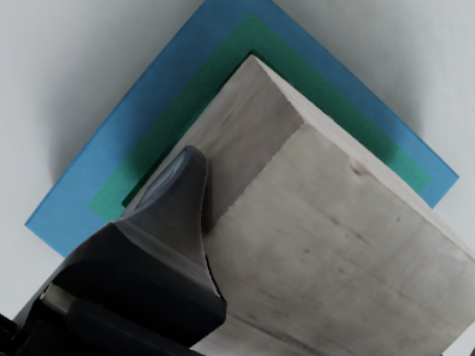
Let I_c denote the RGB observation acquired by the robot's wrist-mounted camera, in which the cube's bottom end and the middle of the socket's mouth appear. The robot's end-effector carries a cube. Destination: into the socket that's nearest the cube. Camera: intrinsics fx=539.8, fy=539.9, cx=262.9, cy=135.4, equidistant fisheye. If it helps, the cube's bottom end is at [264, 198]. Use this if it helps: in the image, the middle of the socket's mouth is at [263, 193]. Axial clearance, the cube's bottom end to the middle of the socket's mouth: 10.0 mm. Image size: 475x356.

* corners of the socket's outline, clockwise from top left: [252, 47], [401, 181], [273, 320], [120, 203]
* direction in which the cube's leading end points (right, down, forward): [-0.16, -0.32, 0.93]
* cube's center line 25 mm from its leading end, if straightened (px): [271, 219]
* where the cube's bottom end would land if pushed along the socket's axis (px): [262, 191]
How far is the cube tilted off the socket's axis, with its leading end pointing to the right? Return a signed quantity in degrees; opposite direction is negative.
-1
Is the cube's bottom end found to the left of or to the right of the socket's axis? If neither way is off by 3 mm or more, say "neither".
neither
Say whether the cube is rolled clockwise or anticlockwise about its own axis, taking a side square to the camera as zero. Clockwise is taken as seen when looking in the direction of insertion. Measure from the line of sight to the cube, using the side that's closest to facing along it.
anticlockwise
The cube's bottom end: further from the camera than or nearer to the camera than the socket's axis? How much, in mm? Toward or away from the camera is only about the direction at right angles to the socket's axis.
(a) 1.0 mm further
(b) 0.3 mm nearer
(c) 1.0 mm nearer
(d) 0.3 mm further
c
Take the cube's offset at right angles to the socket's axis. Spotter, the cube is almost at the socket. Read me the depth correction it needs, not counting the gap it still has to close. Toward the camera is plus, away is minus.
-1.0 mm
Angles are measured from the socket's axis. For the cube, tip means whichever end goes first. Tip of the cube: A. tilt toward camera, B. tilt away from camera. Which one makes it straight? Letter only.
B
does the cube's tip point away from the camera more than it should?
no
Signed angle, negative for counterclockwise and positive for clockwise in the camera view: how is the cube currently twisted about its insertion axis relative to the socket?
-2°
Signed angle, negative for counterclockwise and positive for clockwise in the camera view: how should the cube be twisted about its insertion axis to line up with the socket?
2°
